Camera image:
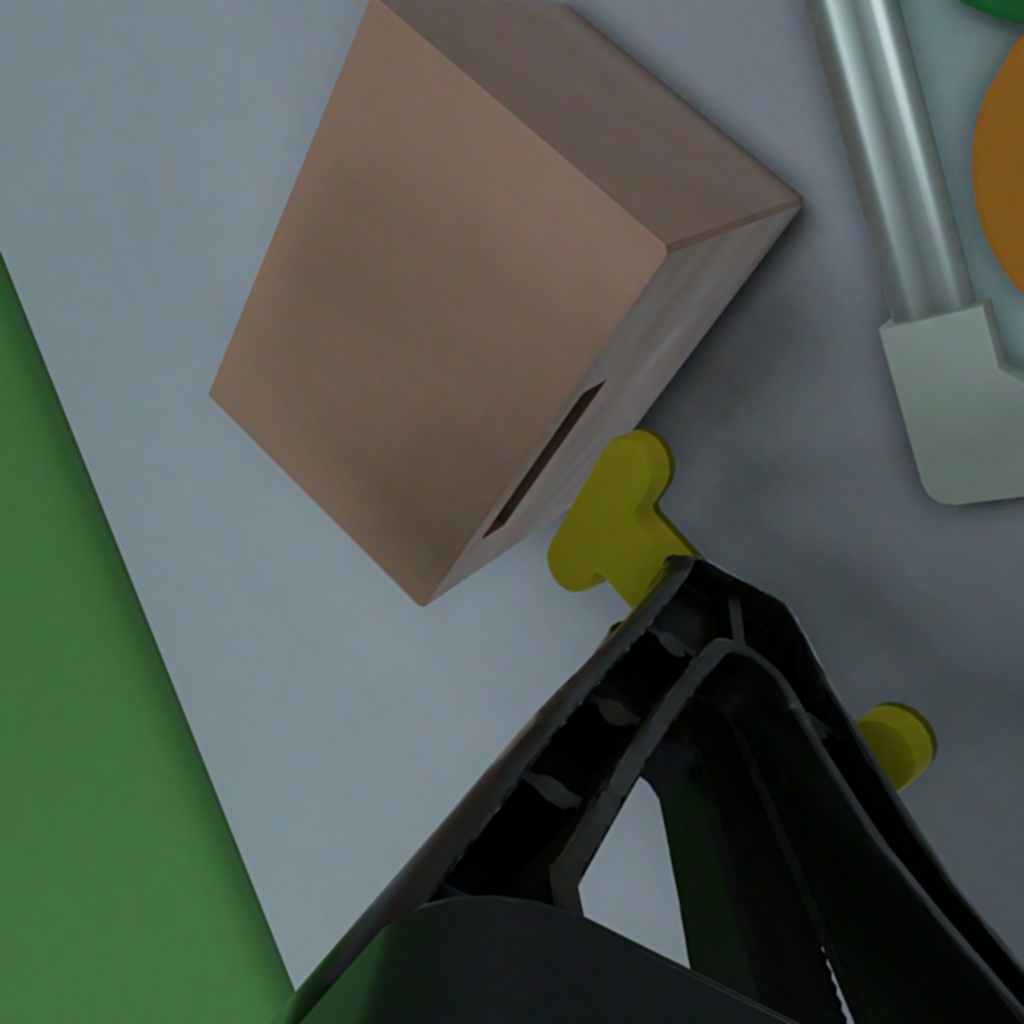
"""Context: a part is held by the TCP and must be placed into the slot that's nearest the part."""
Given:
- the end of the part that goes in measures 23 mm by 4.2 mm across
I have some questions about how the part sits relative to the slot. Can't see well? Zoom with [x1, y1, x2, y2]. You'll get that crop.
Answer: [370, 270, 720, 620]
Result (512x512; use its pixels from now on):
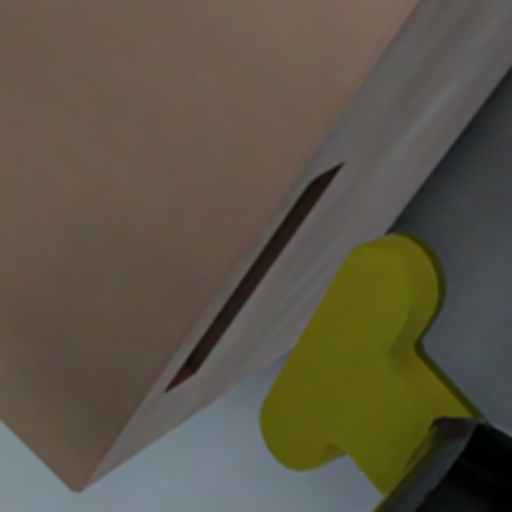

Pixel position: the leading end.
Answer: (315, 321)

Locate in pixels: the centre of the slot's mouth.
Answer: (249, 283)

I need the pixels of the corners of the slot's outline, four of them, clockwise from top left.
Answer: (311, 178), (346, 160), (195, 373), (160, 396)

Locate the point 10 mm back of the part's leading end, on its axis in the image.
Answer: (400, 417)

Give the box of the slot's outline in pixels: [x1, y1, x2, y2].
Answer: [160, 160, 346, 396]

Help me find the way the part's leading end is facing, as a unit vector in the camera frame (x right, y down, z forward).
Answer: [-0.60, -0.71, 0.36]

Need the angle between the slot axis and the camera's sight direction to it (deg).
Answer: 78

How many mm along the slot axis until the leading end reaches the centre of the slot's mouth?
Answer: 5.4 mm

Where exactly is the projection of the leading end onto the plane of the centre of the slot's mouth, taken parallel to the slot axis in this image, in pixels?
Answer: (264, 274)

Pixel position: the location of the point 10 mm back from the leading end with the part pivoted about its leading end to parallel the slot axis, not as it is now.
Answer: (411, 411)

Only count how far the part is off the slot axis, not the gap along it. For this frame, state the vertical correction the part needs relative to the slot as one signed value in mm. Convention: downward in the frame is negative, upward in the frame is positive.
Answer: -1.3 mm

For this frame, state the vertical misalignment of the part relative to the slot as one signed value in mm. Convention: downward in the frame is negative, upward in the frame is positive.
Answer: +1.3 mm

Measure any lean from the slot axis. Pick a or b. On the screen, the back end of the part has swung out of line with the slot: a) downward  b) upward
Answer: a

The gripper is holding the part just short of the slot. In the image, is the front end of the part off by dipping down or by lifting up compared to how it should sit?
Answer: up

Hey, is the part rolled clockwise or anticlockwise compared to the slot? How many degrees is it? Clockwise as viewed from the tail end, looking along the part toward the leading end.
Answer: 7 deg anticlockwise

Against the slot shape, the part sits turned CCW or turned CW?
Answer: CCW

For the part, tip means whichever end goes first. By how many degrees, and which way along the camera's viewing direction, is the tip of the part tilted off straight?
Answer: 10° away from the camera

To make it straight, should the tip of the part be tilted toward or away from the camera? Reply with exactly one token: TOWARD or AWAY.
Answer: TOWARD

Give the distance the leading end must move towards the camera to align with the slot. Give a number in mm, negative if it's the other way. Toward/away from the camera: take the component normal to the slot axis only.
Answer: 1.6
